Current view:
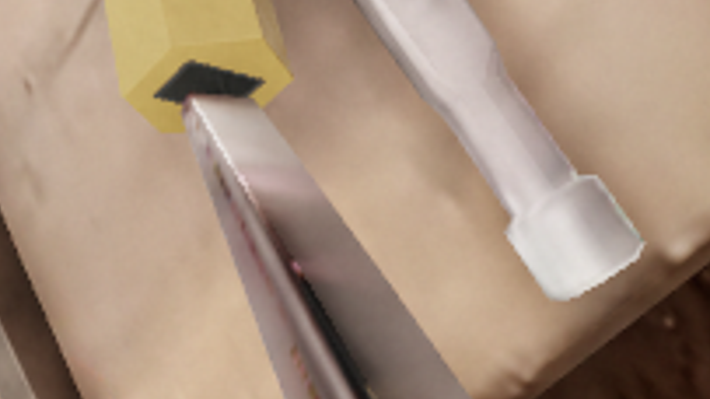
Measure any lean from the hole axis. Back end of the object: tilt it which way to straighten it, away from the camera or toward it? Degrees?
Away from the camera, 15°
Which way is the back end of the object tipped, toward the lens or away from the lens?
Toward the lens
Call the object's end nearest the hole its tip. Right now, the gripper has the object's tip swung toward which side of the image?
Left
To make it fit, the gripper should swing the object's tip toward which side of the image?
Right
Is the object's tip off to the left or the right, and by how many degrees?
The left, 10°
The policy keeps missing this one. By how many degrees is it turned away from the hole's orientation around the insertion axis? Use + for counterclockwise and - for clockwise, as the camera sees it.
11°
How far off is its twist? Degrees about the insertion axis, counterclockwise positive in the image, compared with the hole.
+11
